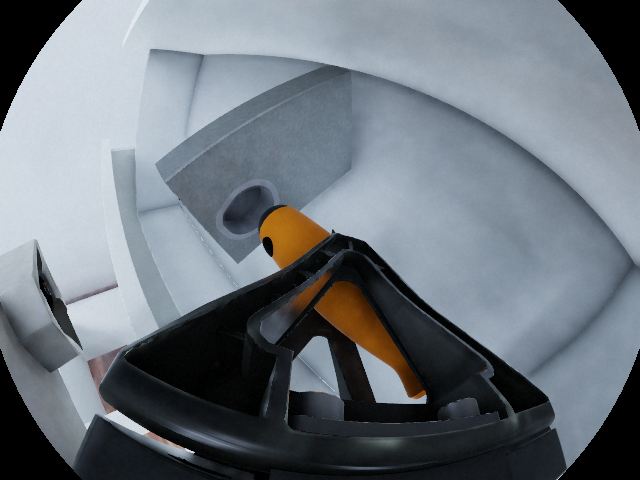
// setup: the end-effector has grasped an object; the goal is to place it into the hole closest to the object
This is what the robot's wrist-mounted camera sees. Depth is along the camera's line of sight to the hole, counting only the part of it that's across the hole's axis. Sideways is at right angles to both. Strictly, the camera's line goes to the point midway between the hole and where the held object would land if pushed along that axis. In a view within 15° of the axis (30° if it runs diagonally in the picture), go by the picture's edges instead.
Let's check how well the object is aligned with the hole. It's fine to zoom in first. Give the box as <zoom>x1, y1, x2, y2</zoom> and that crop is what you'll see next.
<zoom>140, 150, 420, 430</zoom>
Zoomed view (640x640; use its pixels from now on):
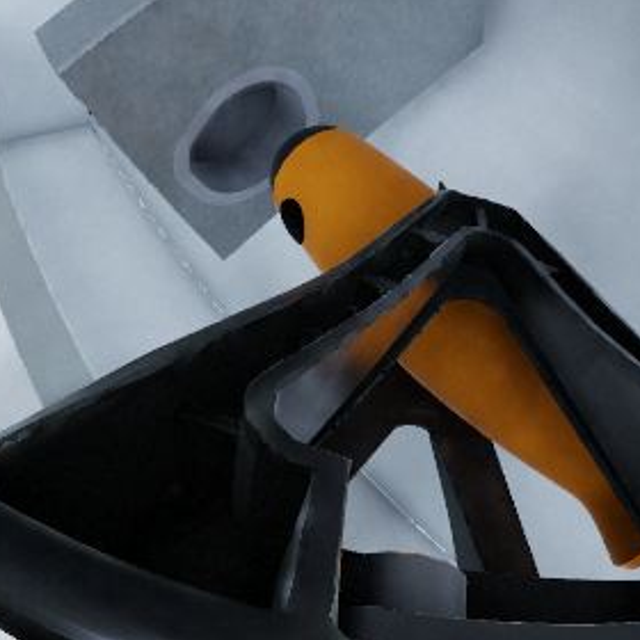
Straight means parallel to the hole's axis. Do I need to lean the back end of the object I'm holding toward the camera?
No.
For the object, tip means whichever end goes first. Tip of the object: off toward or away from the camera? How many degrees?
Away, 7°
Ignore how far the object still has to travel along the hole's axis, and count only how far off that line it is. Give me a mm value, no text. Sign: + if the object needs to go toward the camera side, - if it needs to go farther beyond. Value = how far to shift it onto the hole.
4
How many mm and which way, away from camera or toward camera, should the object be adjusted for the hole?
4 mm toward the camera.
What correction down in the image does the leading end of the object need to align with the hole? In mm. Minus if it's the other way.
5
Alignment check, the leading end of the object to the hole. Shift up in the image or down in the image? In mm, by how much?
Down, 5 mm
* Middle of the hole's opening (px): (251, 139)
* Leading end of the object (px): (304, 160)
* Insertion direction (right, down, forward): [-0.70, -0.59, 0.40]
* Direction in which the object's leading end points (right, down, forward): [-0.64, -0.57, 0.51]
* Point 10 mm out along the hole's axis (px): (277, 164)
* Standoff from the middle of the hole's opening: 12 mm
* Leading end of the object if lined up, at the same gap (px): (282, 170)
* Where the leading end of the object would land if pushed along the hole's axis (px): (273, 131)
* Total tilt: 8°
